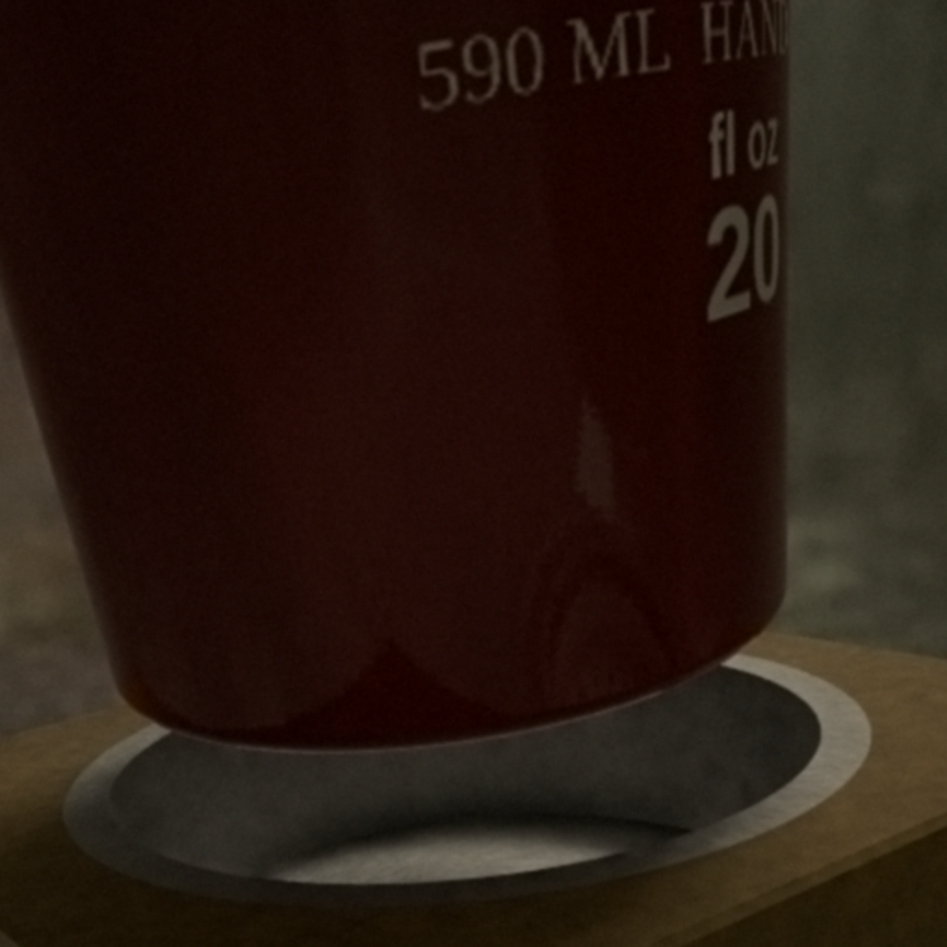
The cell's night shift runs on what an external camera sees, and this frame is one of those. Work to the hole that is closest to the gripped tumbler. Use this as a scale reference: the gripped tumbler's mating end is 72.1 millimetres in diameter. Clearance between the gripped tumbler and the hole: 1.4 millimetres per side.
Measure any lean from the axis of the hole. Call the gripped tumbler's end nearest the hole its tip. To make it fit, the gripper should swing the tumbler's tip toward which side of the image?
Left
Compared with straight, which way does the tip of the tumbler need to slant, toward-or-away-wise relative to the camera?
Toward the camera
